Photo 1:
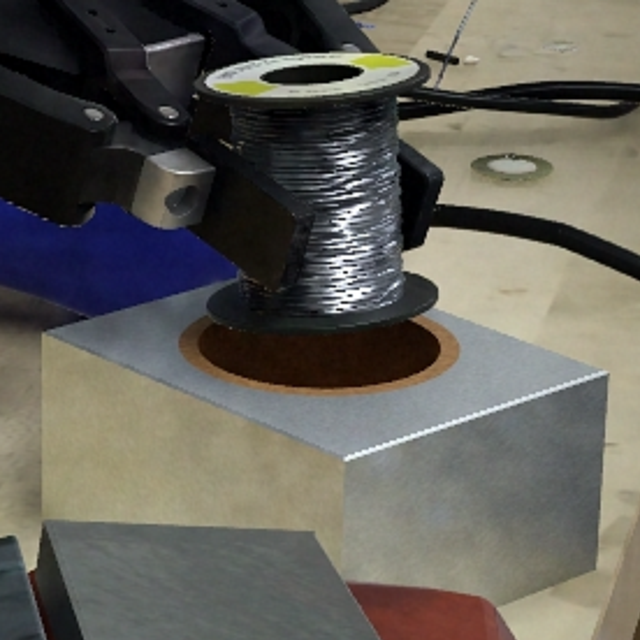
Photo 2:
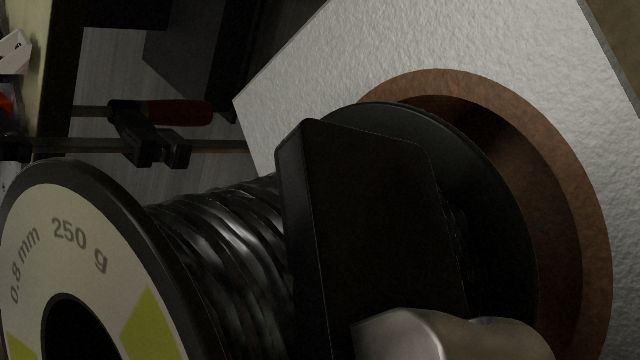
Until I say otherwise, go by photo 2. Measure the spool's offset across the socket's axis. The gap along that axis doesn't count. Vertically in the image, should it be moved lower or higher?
Lower

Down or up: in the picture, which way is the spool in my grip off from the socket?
up

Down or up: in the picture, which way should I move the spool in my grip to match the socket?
down

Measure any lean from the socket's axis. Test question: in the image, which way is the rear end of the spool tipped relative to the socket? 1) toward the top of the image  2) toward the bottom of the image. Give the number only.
2

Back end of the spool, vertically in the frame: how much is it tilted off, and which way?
6°, down

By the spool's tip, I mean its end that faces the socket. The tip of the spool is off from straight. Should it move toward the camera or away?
toward

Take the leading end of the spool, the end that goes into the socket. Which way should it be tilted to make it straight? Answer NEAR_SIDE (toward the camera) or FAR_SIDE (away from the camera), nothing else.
NEAR_SIDE

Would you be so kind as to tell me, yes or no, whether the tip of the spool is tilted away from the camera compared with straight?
Yes
